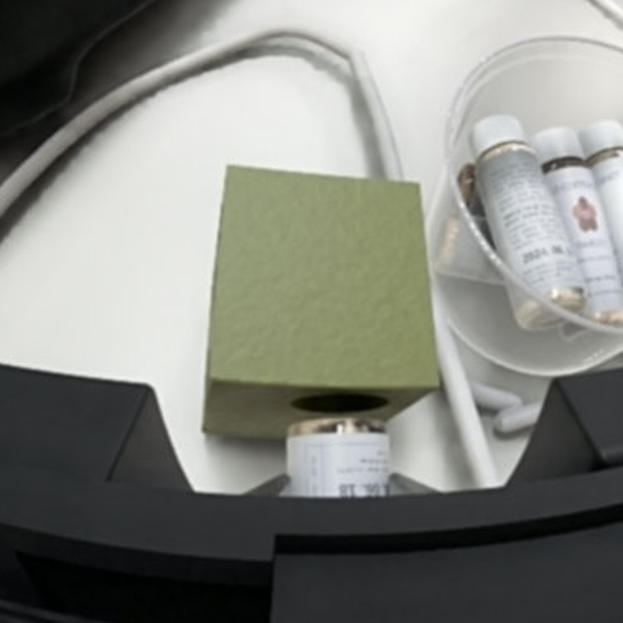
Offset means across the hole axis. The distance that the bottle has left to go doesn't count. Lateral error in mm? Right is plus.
-0.7 mm
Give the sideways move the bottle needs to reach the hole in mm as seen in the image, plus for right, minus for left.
+0.7 mm
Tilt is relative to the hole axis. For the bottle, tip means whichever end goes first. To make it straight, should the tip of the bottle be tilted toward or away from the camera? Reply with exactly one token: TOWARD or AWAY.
AWAY
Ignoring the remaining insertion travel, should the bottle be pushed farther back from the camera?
Yes.
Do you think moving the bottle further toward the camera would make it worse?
Yes
